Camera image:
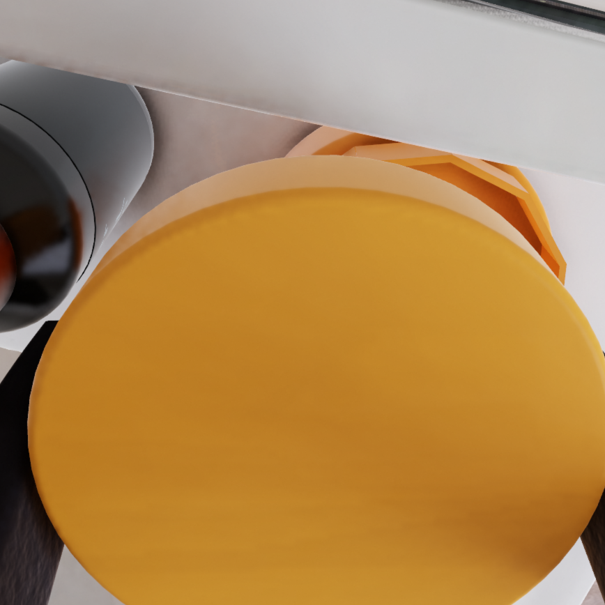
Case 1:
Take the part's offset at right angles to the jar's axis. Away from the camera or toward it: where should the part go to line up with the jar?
Away from it
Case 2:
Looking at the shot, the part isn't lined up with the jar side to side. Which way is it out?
Left
